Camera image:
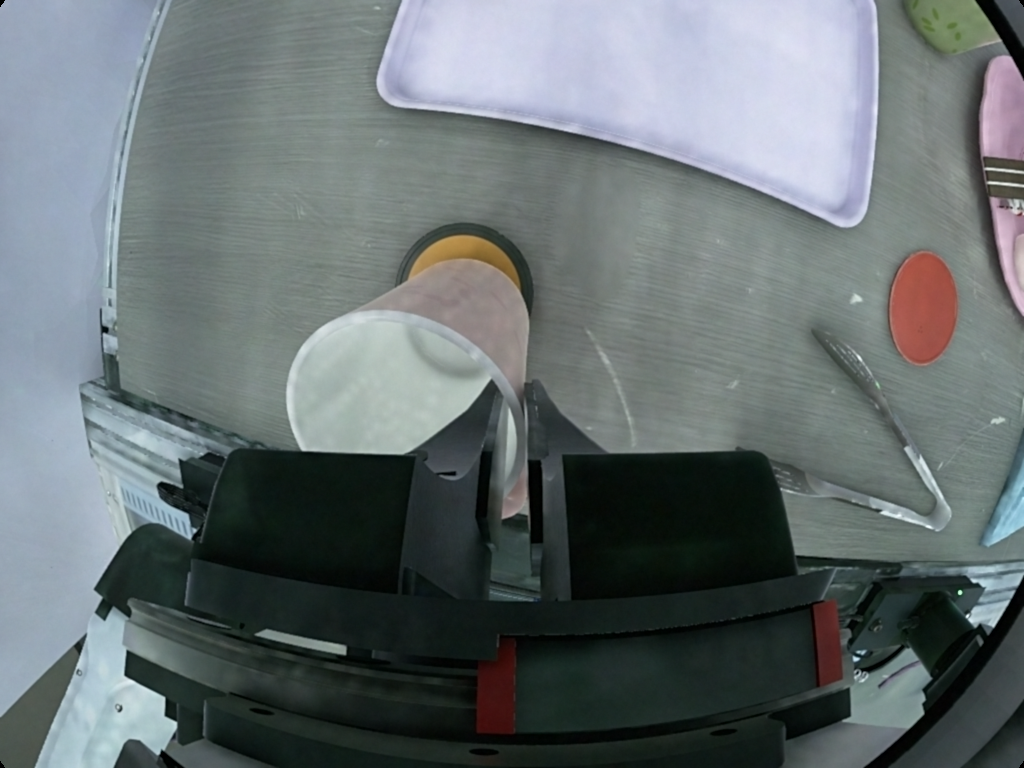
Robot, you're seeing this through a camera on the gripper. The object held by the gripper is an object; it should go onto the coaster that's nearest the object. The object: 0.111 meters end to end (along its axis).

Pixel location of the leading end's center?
(465, 318)
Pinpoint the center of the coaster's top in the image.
(461, 294)
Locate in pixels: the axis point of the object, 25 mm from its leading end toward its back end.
(455, 335)
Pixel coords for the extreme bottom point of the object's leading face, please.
(469, 373)
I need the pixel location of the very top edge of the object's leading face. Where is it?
(462, 258)
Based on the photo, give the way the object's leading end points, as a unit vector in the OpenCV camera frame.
[0.11, -0.47, 0.87]
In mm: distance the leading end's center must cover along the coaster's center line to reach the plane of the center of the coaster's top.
Unclear when looking along the axis: probably 1 to 28 mm. A look from the side would help.
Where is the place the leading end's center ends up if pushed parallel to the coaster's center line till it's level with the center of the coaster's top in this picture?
(472, 315)
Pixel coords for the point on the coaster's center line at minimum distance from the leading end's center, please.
(454, 296)
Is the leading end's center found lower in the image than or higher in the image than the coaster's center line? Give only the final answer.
lower
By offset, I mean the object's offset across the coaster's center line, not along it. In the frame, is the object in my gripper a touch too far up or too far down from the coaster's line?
down
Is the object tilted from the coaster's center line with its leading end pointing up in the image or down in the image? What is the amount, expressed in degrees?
12.9° up
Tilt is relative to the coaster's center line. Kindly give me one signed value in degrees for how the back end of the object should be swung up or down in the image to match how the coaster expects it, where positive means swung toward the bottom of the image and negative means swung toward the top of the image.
-12.9°
